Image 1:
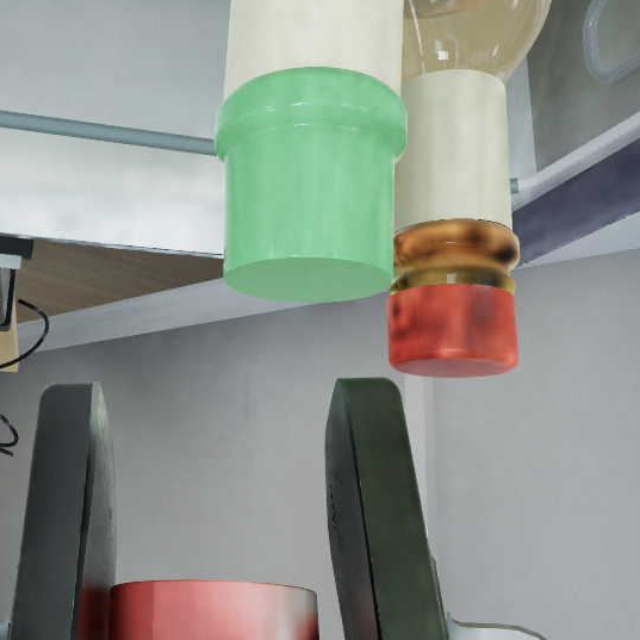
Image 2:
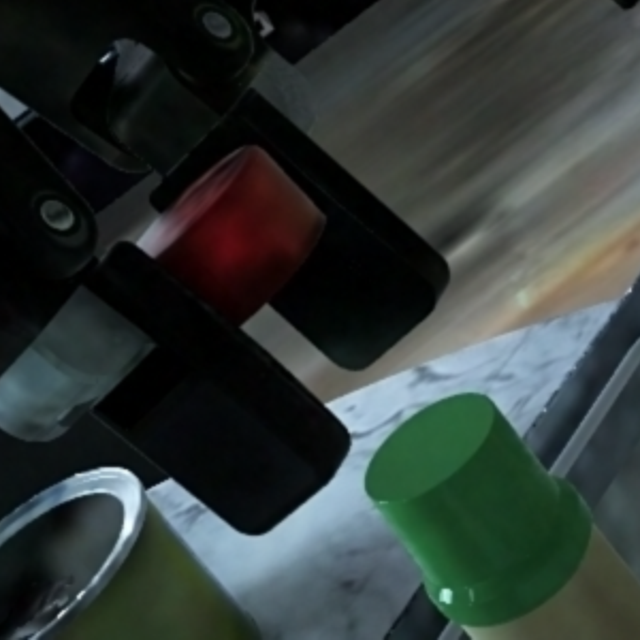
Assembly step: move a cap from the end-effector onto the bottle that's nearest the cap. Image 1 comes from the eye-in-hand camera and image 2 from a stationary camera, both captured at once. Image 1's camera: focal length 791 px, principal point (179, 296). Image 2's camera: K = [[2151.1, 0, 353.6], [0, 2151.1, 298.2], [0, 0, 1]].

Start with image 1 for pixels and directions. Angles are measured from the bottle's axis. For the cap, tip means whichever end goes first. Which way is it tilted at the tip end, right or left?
left

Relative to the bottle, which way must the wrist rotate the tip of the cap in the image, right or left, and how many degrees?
Right, 2 degrees

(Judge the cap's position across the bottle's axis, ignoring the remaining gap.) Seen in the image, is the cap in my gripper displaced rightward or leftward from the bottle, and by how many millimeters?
Leftward, 11 mm

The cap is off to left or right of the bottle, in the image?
Left

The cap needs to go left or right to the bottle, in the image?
Right

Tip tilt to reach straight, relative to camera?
11° toward the camera.

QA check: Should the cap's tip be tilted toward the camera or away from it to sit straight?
The tip should be tilted 11° toward the camera.

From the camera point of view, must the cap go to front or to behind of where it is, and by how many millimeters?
To front, 2 mm

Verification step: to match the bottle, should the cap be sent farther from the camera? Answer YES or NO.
NO
